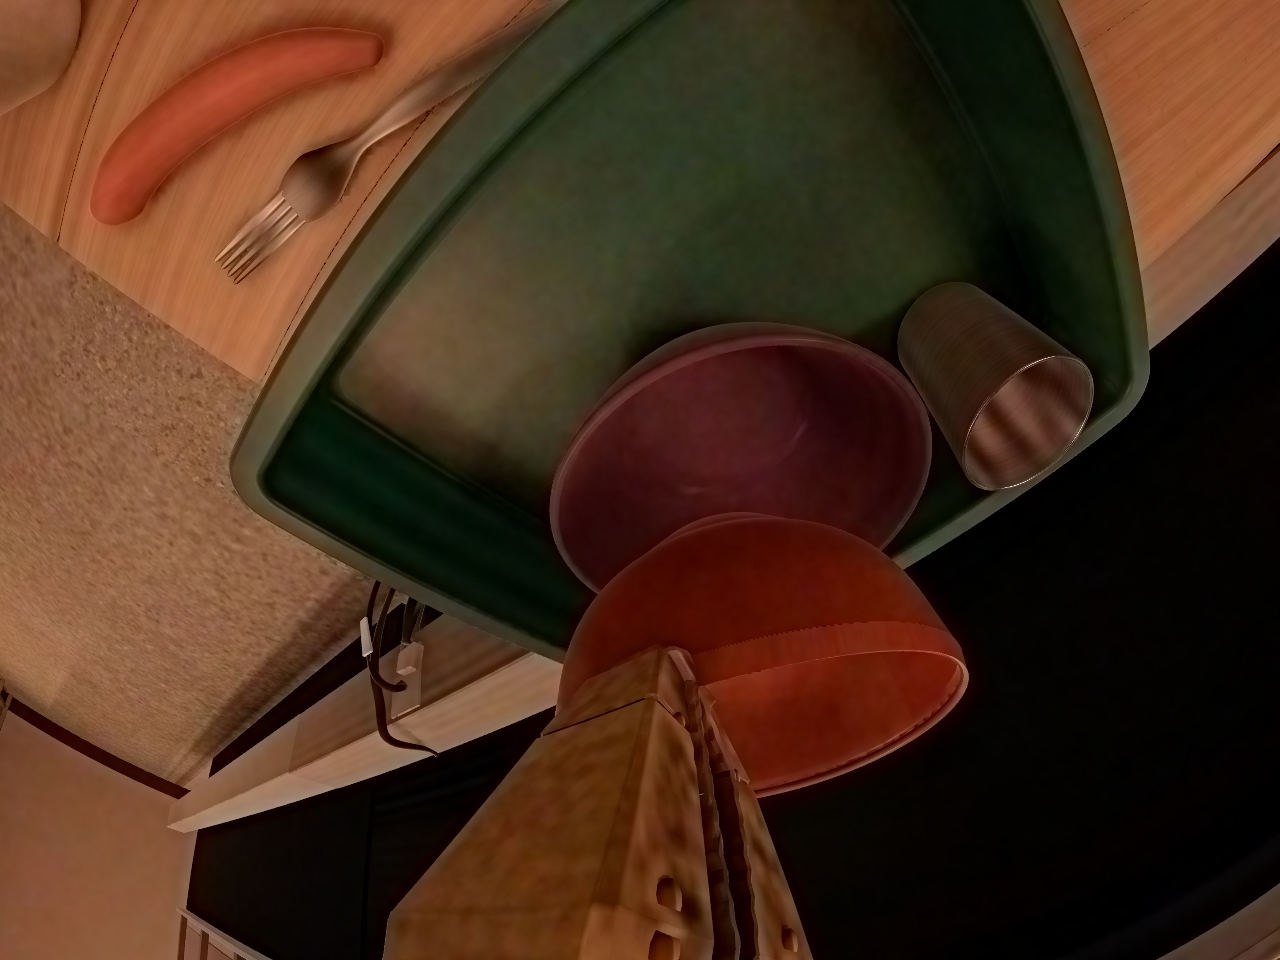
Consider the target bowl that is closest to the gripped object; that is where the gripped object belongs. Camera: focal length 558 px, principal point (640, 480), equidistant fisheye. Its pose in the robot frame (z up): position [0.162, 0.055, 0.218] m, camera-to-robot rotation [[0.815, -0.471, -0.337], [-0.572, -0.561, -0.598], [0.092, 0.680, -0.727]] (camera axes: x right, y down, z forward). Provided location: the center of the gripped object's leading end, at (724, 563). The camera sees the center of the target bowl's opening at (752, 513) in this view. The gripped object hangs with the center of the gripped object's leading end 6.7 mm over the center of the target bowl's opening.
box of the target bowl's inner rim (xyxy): [559, 345, 925, 618]
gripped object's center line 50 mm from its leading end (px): (750, 671)
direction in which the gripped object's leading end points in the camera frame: [-0.10, -0.69, 0.72]
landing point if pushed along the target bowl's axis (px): (721, 551)
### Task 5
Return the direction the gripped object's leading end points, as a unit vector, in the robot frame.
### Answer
[0.00, 0.01, -1.00]
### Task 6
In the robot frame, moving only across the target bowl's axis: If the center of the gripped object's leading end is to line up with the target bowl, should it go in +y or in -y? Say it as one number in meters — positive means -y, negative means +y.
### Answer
-0.0121
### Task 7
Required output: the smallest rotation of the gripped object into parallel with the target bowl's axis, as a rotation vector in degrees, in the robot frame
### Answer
[-1, 0, 0]
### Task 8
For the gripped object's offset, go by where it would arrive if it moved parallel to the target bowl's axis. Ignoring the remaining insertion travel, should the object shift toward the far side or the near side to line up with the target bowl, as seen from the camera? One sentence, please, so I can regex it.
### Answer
It should shift toward the near side.
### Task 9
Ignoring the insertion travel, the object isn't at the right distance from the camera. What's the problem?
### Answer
It's too far from the camera.
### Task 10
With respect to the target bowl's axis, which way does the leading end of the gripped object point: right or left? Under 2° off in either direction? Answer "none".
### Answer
none
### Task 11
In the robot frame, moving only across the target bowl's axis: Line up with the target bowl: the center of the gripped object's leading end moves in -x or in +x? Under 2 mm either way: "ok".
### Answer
+x
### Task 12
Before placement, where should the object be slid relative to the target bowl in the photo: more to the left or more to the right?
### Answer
It should be slid more to the right.
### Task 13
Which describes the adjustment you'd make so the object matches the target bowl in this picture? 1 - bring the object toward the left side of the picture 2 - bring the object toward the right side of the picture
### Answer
2
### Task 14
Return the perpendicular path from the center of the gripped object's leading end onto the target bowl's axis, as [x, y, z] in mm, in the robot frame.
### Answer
[20.6, 12.1, 0.0]
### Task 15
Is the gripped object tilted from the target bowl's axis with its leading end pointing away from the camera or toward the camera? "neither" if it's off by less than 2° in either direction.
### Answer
neither
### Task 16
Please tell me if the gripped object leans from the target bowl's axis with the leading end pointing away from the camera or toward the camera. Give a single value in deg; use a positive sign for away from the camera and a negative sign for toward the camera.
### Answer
-1
